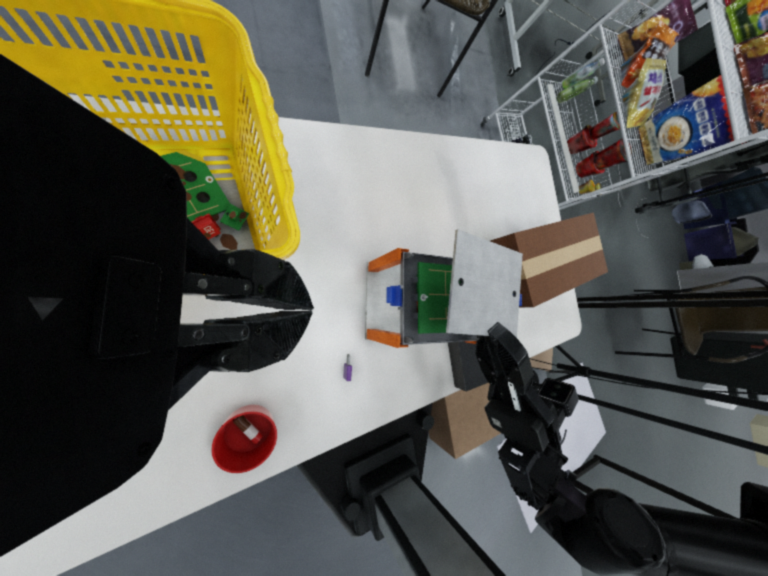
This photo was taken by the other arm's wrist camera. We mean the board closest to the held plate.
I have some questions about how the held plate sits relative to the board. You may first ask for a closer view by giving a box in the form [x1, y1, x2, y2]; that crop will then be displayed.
[380, 210, 550, 380]
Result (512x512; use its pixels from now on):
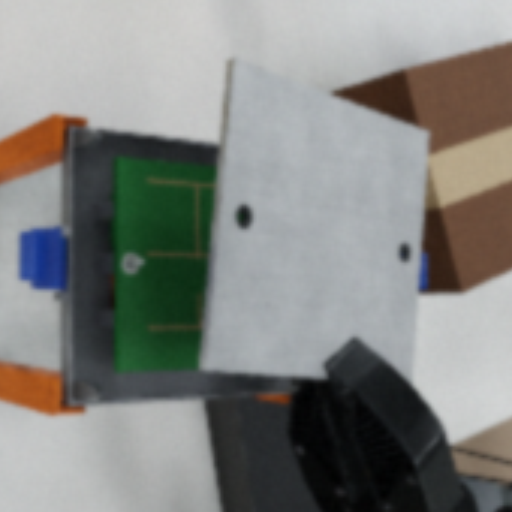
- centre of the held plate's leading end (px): (324, 236)
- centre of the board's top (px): (227, 266)
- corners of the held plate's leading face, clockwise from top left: (227, 59), (422, 132), (404, 383), (198, 369)
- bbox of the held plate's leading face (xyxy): [198, 59, 422, 383]
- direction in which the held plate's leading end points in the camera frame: [-0.52, 0.01, 0.86]
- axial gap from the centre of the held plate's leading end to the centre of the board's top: 45.6 mm
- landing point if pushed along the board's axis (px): (252, 243)
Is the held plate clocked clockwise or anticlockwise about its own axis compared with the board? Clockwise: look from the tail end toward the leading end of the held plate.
clockwise
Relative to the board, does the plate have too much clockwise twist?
Yes.
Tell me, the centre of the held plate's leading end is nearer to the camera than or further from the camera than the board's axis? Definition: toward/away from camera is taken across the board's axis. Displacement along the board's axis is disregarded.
further
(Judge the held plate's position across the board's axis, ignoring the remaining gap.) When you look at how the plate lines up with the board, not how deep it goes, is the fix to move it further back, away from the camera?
No
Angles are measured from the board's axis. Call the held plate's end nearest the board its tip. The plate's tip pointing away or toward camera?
toward
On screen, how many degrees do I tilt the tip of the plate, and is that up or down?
4°, down
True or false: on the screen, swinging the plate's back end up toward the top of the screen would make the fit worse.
False
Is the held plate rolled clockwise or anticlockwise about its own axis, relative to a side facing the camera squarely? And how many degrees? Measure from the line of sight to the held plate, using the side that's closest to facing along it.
9° clockwise
